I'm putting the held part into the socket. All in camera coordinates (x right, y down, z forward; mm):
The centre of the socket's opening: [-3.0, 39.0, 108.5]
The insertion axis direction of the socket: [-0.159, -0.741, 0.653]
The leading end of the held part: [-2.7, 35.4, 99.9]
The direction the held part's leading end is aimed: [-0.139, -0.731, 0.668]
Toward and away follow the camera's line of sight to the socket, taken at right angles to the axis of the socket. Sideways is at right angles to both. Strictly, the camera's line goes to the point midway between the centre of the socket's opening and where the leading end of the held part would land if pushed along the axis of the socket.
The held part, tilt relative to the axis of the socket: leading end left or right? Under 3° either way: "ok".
ok
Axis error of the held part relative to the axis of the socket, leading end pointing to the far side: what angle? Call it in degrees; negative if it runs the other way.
1.0
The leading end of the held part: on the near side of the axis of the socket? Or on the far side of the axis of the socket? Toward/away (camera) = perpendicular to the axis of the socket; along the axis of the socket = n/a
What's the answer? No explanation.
near side
